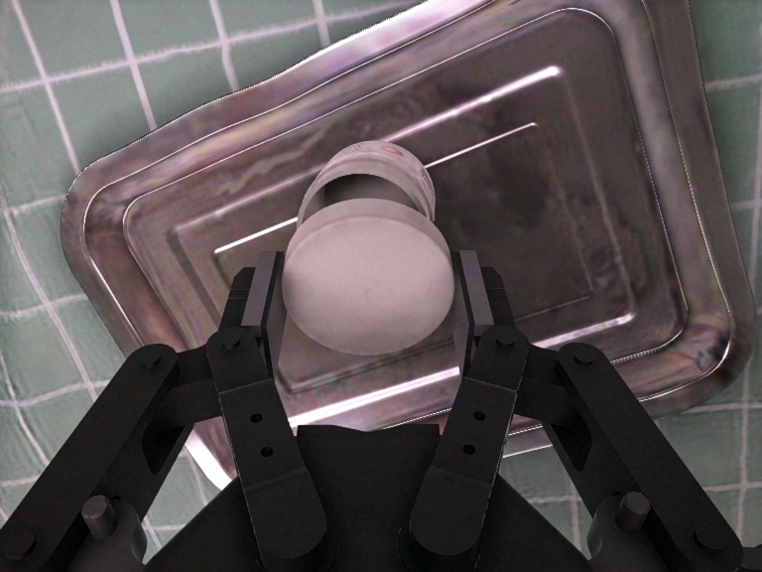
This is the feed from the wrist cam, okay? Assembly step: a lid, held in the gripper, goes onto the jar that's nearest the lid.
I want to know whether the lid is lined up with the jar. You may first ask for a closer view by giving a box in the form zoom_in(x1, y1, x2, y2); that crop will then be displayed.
zoom_in(180, 90, 490, 400)
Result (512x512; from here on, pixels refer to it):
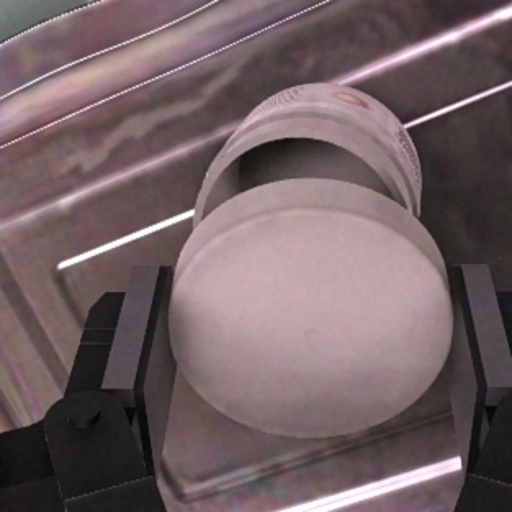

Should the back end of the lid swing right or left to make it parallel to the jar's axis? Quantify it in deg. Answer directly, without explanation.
Left, 10°

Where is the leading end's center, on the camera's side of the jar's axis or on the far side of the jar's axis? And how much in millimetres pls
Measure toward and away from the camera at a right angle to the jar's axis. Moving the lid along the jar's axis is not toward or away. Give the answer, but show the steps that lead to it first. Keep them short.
Leading end at (311, 298), jar at (301, 238)
Gap along the axis ≈ 17.0 mm
Pushed straight on, it lands at (320, 267)
Its miss has a component of 21.3 px away from the camera
Scale that way ≈ 4.49 px/mm
Offset = 21.3 / 4.49 = 4.7 mm
So: Far side, 4.7 mm

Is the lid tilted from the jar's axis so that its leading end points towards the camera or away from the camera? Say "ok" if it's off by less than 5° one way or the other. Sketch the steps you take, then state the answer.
Leading end at (311, 298)
10 mm back along its center line: (310, 330)
If it were straight, that would be at (304, 319)
The difference has a component of 8.9 px away from the camera
At about 4.9 px/mm, that's 8.9 / 4.9 = 1.8 mm
Its back end leans asin(1.8 / 10) = 10° that way, so its leading end points towards the camera
So: Towards

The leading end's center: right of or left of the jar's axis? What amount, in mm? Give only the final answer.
Right, 5.9 mm

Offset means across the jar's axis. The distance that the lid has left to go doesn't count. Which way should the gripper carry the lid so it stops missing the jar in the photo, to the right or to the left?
It should carry it to the left.

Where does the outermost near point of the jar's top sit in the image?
(336, 134)

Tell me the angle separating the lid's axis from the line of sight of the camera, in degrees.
36°

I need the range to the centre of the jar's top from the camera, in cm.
20.7 cm

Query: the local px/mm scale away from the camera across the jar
4.5

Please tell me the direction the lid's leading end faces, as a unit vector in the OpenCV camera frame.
[-0.01, -0.60, 0.80]
